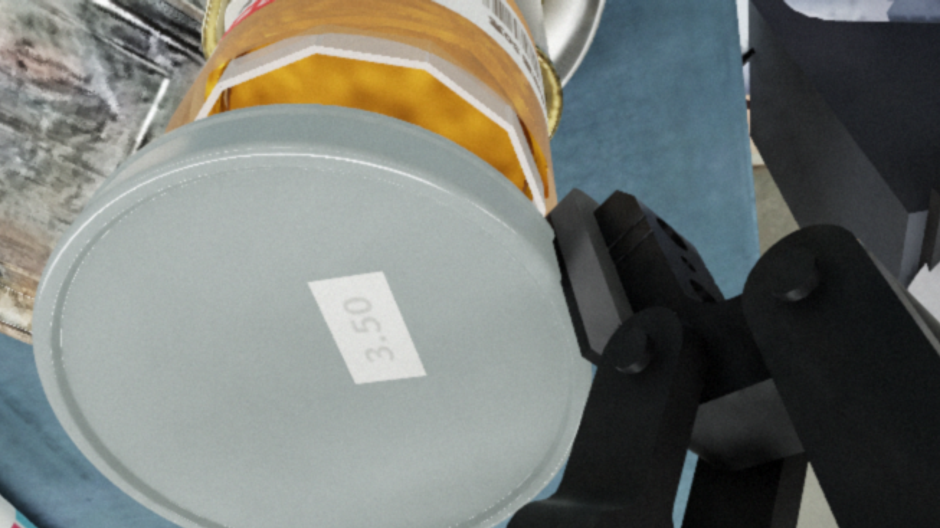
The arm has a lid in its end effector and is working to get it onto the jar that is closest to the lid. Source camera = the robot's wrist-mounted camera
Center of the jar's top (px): [361, 226]
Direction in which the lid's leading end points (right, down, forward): [-0.02, -0.59, 0.81]

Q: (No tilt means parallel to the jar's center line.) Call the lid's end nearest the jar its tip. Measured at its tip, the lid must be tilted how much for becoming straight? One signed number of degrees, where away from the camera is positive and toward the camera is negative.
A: -6°
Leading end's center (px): [332, 347]
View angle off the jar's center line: 37 deg
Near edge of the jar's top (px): [397, 55]
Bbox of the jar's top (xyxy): [172, 48, 543, 354]
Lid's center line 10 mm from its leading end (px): [323, 387]

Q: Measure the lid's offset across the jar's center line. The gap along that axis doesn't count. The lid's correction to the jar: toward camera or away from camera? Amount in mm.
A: Away from camera, 3 mm.

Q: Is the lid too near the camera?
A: Yes
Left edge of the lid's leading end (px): [65, 293]
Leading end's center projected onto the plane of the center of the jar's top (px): [361, 213]
